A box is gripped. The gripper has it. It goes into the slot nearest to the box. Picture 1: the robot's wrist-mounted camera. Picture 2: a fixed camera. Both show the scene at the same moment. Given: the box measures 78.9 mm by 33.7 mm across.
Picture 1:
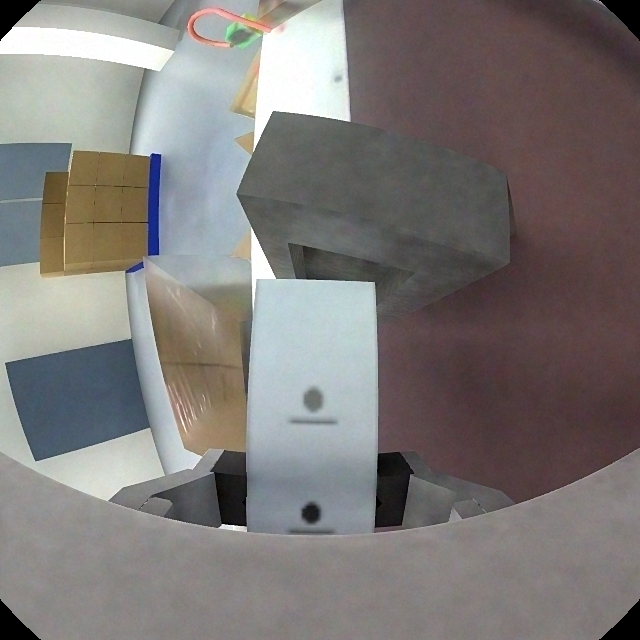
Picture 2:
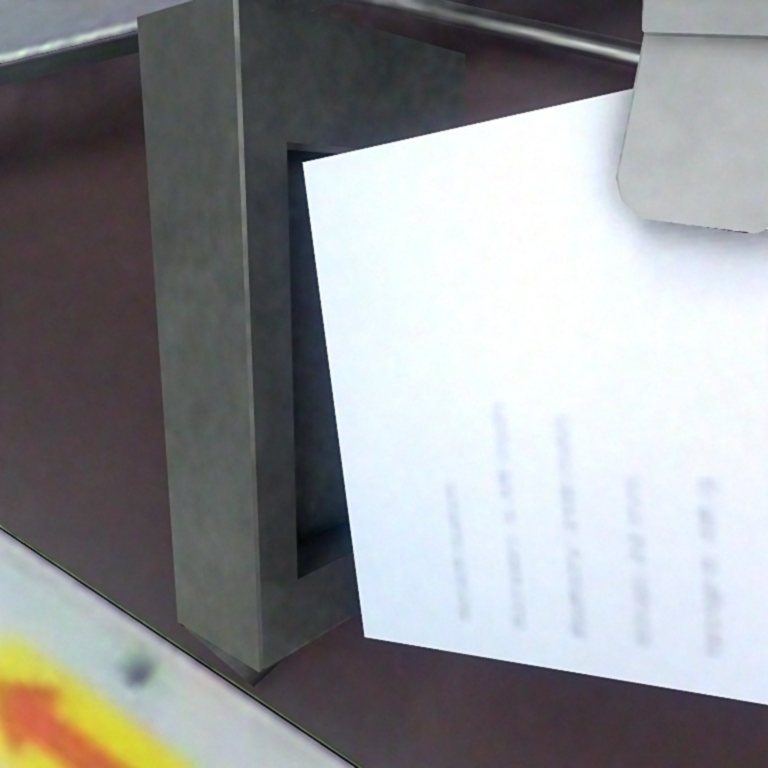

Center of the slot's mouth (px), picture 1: x=339, y=290
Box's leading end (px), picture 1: x=313, y=319
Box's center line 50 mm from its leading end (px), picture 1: x=310, y=444
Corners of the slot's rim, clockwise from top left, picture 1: x=287, y=242, x=415, y=272, x=366, y=315, x=301, y=300
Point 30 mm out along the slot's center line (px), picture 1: x=323, y=363
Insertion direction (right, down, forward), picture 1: [0.22, -0.97, 0.13]
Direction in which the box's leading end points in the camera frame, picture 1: [0.02, -0.96, 0.28]
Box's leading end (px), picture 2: x=385, y=391
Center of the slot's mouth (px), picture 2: x=359, y=361
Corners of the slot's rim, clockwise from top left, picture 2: x=286, y=141, x=418, y=154, x=413, y=521, x=297, y=579
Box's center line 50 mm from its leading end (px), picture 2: x=677, y=382
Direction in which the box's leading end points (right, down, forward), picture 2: [-0.87, 0.03, 0.50]
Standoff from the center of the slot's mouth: 13.5 mm
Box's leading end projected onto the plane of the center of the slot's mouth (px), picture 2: x=332, y=380
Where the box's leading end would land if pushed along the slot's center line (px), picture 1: x=321, y=287

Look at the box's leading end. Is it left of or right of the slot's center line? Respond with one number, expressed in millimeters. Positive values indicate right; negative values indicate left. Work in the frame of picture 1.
-7.9

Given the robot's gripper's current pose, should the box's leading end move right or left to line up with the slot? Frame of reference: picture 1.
Right

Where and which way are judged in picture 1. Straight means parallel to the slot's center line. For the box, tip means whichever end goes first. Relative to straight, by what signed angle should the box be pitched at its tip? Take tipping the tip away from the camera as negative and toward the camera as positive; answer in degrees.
+9°

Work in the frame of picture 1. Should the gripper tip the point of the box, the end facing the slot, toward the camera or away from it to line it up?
Toward the camera

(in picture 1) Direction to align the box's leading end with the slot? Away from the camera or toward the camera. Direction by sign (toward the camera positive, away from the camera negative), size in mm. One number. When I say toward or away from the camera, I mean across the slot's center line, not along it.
+2.5

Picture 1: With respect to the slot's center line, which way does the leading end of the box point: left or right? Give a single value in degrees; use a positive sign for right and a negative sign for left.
-12

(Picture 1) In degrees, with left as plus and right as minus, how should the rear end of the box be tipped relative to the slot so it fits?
+12°

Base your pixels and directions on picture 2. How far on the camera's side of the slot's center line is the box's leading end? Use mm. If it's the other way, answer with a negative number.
+6.8

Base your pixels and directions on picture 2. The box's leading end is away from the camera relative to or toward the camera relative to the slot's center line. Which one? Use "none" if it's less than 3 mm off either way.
Toward

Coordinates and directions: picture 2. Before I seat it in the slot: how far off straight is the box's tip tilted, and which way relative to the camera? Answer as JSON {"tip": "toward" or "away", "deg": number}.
{"tip": "toward", "deg": 9}
